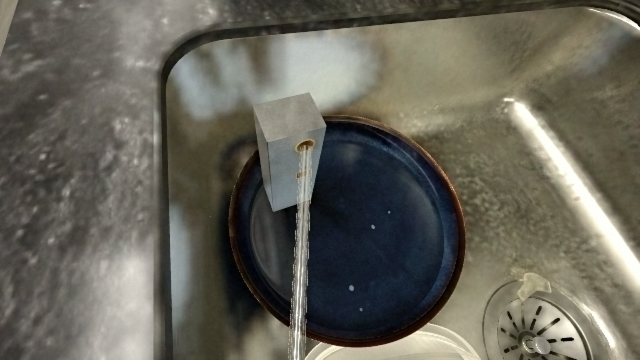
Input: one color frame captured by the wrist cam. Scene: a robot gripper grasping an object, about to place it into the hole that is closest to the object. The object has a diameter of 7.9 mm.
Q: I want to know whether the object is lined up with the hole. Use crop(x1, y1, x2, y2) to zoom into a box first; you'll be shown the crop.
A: crop(270, 100, 370, 200)
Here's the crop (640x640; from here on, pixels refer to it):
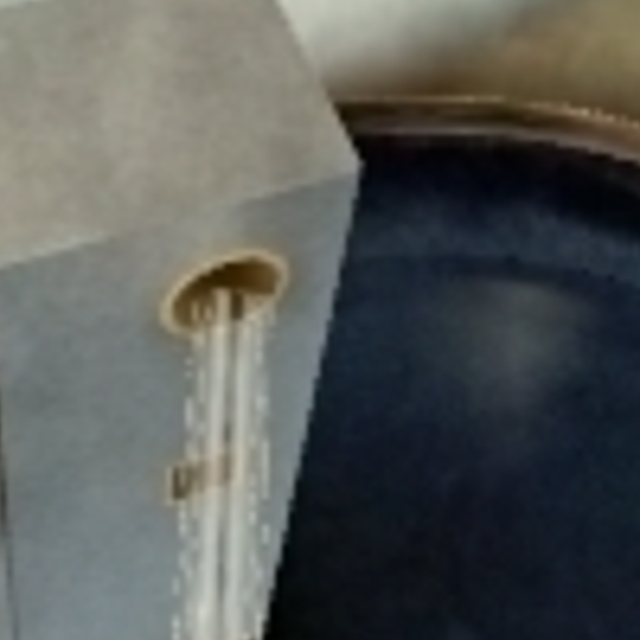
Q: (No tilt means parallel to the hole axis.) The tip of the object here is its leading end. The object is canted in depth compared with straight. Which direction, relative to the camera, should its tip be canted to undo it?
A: Toward the camera
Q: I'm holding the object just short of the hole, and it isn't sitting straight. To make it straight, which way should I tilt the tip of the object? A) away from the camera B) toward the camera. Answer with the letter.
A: B
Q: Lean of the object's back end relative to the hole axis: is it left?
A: Yes
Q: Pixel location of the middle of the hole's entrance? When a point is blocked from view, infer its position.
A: [225, 295]
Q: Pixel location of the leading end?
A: [233, 307]
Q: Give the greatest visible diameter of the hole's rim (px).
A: 116 px
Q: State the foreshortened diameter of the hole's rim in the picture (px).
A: 58 px
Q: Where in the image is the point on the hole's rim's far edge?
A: [237, 321]
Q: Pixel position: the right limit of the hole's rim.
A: [278, 270]
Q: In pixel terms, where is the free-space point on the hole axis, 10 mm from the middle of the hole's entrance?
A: [261, 374]
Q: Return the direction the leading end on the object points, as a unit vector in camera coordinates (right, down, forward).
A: [0.02, -0.90, 0.44]
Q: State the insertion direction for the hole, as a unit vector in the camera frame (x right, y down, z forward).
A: [-0.38, -0.84, 0.39]
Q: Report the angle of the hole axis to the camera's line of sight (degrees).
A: 60°
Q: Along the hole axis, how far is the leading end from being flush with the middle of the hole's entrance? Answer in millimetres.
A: 1.9 mm
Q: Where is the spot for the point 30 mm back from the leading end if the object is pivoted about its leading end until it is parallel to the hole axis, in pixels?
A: [347, 557]
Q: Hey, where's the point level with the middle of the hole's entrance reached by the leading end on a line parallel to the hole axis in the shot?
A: [226, 292]
